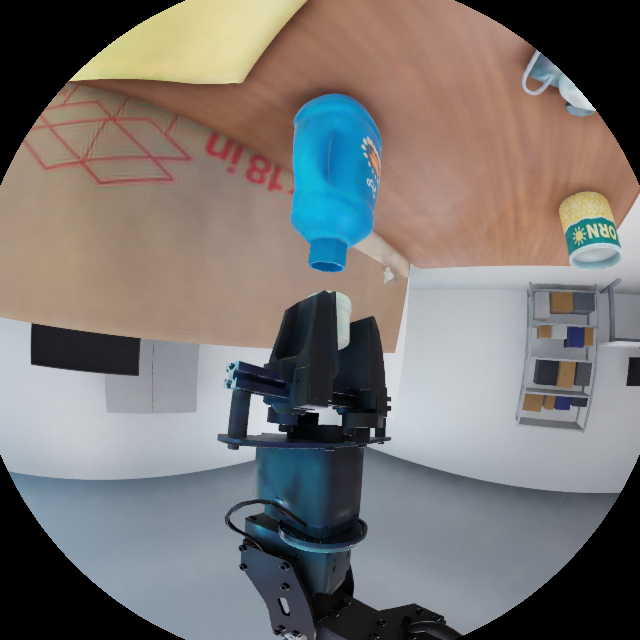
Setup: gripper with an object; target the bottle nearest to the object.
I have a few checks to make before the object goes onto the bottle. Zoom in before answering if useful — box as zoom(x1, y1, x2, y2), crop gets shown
zoom(290, 250, 390, 350)
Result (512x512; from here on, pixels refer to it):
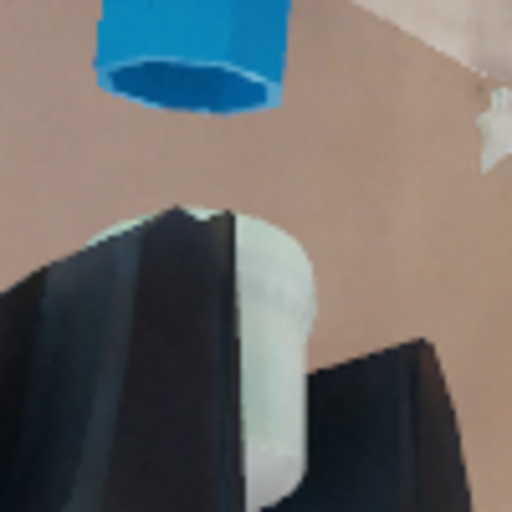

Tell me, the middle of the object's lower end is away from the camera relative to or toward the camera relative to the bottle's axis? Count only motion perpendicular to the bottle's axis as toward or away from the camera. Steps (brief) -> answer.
Leading end at (189,276), bottle at (189,87)
Gap along the axis ≈ 19.0 mm
Pushed straight on, it lands at (208,103)
Its miss has a component of 13.6 px away from the camera
Scale that way ≈ 2.6 px/mm
Offset = 13.6 / 2.6 = 5.2 mm
So: Away

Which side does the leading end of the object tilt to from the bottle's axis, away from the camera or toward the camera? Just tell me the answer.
Away
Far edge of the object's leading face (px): (188,338)
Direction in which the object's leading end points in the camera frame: [-0.02, -0.87, 0.49]
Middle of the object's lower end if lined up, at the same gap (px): (169,267)
